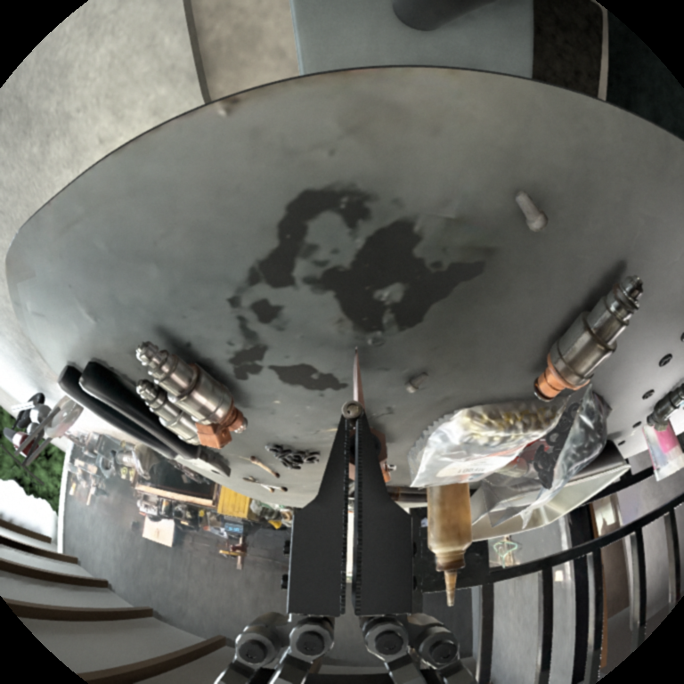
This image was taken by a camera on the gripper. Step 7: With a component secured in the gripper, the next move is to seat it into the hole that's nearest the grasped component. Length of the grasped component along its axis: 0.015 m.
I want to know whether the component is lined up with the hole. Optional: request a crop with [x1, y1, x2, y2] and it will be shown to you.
[290, 350, 420, 480]
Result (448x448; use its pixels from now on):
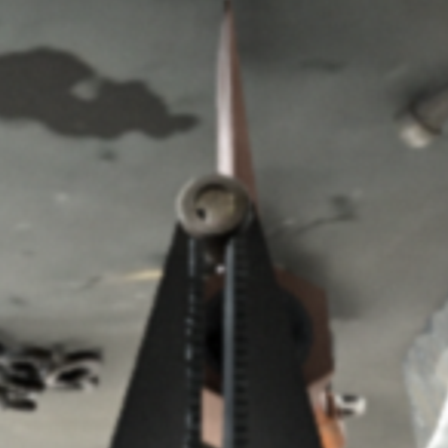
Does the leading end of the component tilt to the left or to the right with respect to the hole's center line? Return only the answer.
Right
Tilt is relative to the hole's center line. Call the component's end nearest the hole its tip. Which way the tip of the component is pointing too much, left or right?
It points too much to the right.
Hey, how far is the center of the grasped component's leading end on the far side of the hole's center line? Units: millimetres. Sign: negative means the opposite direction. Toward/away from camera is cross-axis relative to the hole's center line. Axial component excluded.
7.0
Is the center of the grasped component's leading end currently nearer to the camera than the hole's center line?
No
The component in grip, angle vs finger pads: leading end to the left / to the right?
Right
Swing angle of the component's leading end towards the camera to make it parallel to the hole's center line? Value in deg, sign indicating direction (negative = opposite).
10
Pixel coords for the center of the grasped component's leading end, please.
(227, 253)
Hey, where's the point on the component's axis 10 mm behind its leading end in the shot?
(219, 221)
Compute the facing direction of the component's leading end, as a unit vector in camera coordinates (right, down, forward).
[0.12, 0.53, 0.84]
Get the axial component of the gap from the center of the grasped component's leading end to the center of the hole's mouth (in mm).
1.2
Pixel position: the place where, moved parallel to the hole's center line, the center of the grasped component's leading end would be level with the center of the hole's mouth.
(226, 258)
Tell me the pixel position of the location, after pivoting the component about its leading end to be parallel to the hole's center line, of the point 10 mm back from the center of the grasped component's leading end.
(236, 208)
